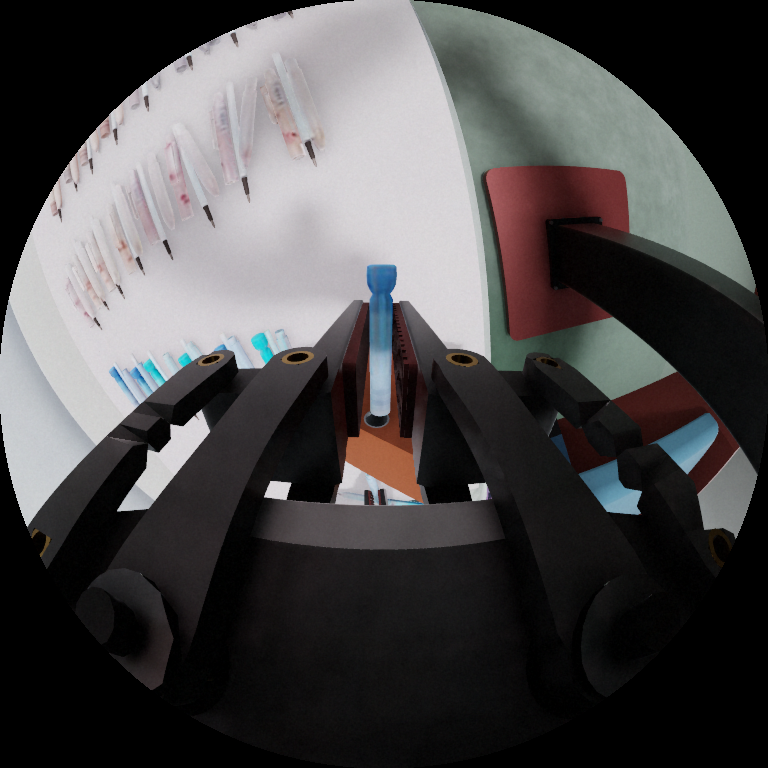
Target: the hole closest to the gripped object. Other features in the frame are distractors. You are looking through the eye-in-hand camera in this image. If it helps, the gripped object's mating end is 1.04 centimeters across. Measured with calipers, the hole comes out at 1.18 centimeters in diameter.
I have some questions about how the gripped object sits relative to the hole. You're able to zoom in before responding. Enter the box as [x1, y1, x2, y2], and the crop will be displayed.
[330, 340, 440, 450]
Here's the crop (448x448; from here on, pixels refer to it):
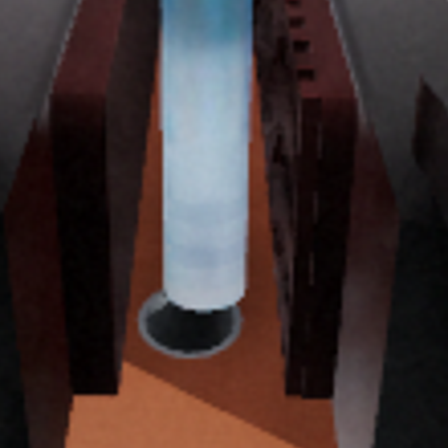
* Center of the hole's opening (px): [189, 319]
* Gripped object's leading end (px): [204, 288]
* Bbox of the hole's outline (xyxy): [144, 289, 234, 352]
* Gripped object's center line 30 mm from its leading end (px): [206, 75]
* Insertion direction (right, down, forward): [-0.02, 0.79, 0.61]
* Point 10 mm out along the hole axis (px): [189, 263]
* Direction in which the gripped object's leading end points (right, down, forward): [-0.01, 0.90, 0.44]
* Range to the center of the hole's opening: 14.2 cm
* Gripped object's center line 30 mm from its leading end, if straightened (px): [207, 98]
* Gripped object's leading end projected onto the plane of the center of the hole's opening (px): [204, 300]

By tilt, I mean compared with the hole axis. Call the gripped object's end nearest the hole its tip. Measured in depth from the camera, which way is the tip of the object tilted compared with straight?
Toward the camera

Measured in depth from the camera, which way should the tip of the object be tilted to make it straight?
Away from the camera

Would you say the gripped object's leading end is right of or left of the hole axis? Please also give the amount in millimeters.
Right, 1.9 mm

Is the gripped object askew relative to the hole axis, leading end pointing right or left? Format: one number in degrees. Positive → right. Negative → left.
0

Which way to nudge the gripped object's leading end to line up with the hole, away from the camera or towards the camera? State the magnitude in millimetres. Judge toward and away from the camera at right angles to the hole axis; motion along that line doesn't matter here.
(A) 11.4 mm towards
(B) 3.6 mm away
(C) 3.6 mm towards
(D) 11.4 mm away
C

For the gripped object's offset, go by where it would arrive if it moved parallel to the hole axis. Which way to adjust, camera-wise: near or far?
Near.
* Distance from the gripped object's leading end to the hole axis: 4.1 mm
